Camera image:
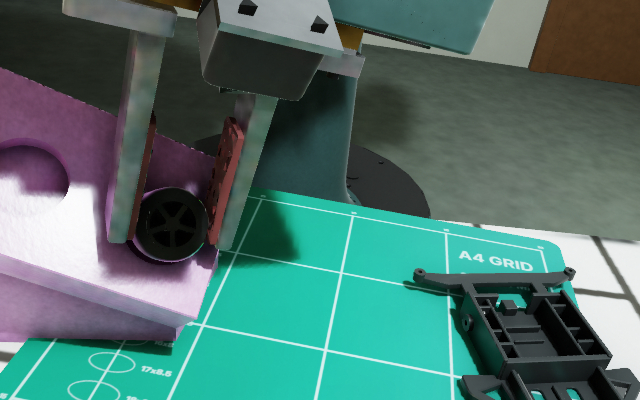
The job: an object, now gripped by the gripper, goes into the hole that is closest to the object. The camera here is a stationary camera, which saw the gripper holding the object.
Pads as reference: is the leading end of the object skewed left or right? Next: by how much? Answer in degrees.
0°
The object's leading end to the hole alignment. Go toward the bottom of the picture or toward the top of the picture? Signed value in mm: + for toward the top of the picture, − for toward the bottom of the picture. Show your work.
Leading end at (165, 224), hole at (162, 227)
Gap along the axis ≈ 3.7 mm
Pushed straight in, it lands at (163, 227)
Its miss has a component of 0.3 px toward the top of the picture
Scale that way ≈ 2.82 px/mm
Offset = 0.3 / 2.82 = 0.1 mm
Answer: -0.1
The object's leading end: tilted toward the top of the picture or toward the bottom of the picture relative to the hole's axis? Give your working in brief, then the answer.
Leading end at (165, 224)
10 mm back along its center line: (172, 224)
If it were straight, that would be at (172, 216)
The difference has a component of 7.1 px toward the bottom of the picture
At about 2.98 px/mm, that's 7.1 / 2.98 = 2.4 mm
Its rear end leans asin(2.4 / 10) = 14° that way, so its leading end points toward the top of the picture
Answer: up
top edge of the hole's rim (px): (165, 190)
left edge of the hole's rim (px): (122, 222)
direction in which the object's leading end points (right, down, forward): [-0.44, 0.04, 0.90]
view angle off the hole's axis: 18°
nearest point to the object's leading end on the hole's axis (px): (164, 224)
